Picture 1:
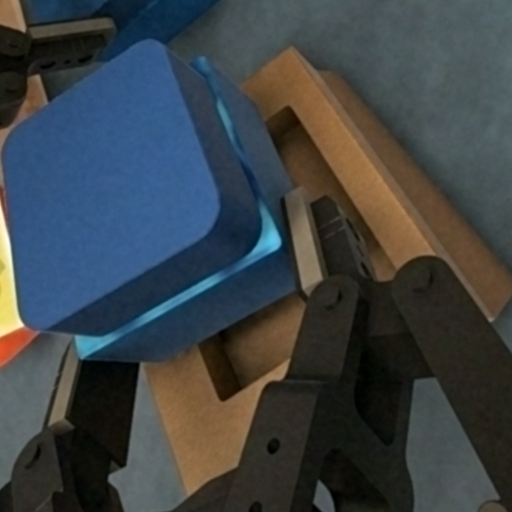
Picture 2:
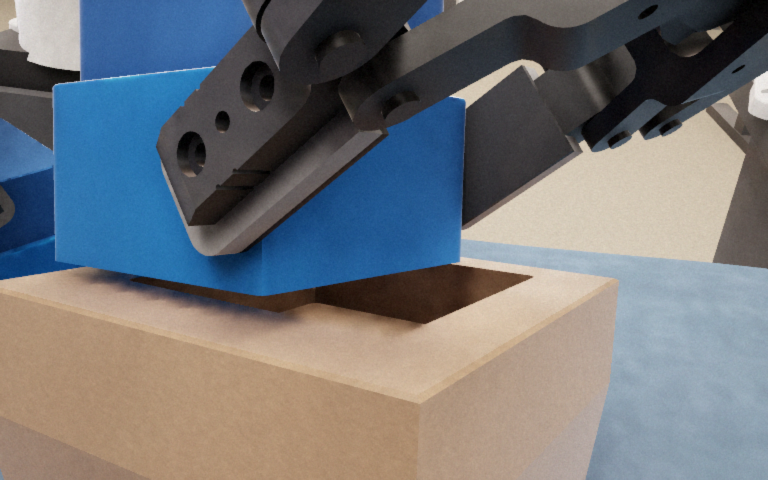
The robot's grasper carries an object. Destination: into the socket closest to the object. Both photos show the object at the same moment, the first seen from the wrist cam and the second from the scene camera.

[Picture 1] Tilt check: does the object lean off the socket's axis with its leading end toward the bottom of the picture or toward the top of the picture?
down
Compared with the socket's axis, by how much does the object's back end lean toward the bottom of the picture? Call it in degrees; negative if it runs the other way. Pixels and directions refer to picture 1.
-3.4
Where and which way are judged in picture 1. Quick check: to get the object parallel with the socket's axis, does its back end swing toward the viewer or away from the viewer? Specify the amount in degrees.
toward, 0.4°
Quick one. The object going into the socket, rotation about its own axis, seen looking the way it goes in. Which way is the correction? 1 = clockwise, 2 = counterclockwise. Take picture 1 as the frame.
2
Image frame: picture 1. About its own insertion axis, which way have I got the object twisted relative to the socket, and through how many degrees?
Clockwise, through 4.8 degrees.
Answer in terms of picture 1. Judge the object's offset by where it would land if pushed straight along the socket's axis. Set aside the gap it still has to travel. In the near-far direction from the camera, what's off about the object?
It's too far from the camera.
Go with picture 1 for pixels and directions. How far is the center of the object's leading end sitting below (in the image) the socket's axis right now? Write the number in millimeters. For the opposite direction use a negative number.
-1.5
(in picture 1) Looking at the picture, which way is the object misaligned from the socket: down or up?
Up
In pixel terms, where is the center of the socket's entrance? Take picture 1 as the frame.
[257, 242]
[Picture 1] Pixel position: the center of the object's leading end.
[208, 222]
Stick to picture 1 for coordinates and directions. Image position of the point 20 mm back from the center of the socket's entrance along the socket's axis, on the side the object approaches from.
[227, 233]
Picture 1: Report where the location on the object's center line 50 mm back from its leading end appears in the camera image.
[117, 182]
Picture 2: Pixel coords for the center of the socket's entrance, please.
[344, 277]
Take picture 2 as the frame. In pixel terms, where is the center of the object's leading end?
[266, 261]
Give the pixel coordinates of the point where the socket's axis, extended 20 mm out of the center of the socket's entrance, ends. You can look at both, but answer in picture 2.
[346, 189]
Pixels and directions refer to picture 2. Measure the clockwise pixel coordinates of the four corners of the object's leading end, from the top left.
[51, 260], [268, 241], [463, 261], [261, 296]
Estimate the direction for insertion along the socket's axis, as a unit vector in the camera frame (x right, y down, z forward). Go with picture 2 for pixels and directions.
[-0.04, 0.99, 0.15]
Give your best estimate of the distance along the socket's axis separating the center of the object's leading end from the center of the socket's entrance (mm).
3.5 mm
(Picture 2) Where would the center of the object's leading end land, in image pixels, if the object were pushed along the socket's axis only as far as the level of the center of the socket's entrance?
[265, 276]
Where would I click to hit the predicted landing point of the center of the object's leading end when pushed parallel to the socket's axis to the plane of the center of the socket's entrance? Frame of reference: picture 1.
[213, 224]
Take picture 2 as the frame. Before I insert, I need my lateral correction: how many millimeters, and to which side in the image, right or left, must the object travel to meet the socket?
17.4 mm, right
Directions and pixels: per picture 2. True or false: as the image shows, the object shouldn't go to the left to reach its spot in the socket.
True
